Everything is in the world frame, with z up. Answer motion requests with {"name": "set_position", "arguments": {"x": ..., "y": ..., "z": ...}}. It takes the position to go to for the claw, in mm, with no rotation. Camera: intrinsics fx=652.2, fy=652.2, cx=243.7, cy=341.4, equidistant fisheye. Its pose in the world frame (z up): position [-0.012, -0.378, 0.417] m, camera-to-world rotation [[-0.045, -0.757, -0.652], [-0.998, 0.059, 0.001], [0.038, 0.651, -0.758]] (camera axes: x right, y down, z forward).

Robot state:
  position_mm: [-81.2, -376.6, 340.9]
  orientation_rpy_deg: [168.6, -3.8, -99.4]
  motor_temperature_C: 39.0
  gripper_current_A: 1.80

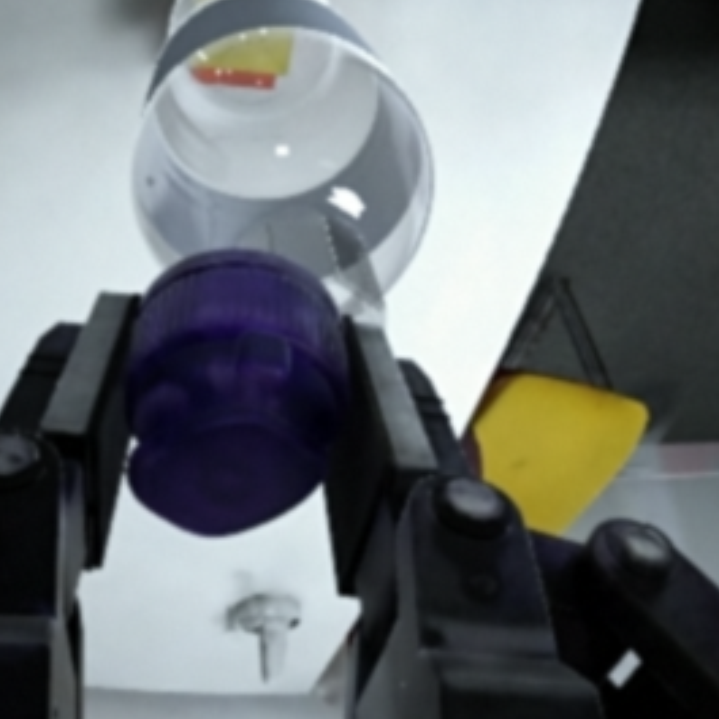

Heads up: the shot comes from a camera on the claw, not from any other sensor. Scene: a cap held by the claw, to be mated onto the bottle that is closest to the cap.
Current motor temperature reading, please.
39.0 C
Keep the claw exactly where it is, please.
{"name": "set_position", "arguments": {"x": -81.2, "y": -376.6, "z": 340.9}}
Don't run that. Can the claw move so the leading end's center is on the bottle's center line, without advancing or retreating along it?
{"name": "set_position", "arguments": {"x": -87.5, "y": -388.6, "z": 340.9}}
